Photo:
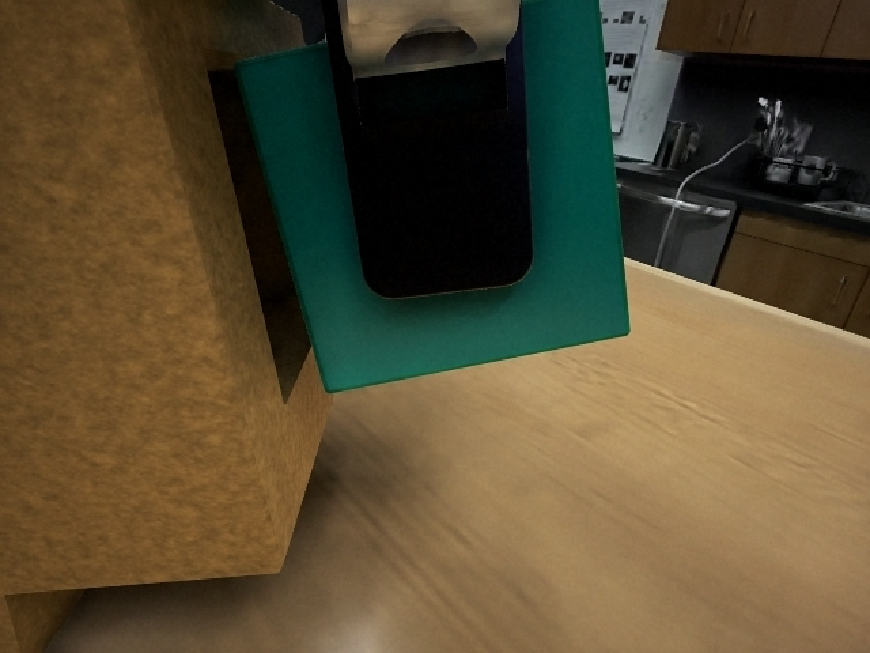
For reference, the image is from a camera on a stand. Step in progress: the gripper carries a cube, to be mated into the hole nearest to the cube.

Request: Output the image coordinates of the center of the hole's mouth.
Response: (289, 212)
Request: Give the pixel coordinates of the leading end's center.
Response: (312, 222)
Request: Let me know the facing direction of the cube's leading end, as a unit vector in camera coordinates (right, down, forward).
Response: [-0.98, 0.19, 0.04]
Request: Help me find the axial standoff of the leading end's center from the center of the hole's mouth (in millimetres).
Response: 3 mm
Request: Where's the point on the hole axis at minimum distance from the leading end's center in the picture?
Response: (310, 210)
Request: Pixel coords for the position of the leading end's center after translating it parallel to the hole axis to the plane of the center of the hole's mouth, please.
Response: (292, 224)
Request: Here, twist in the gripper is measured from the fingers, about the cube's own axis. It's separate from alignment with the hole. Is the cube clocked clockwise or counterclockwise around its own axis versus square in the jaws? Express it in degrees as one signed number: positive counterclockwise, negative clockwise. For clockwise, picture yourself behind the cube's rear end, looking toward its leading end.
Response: -2
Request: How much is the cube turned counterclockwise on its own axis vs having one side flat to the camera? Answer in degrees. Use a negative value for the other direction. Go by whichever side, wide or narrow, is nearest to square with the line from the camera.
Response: 5
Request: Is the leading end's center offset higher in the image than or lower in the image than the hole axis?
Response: lower
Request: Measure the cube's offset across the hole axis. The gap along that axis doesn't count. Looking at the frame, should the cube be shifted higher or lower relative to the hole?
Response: Higher
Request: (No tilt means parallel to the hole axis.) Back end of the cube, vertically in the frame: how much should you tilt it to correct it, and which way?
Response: 6°, down
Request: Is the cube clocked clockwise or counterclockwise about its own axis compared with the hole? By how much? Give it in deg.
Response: clockwise, 6 deg
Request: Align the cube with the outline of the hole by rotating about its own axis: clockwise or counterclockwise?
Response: counterclockwise
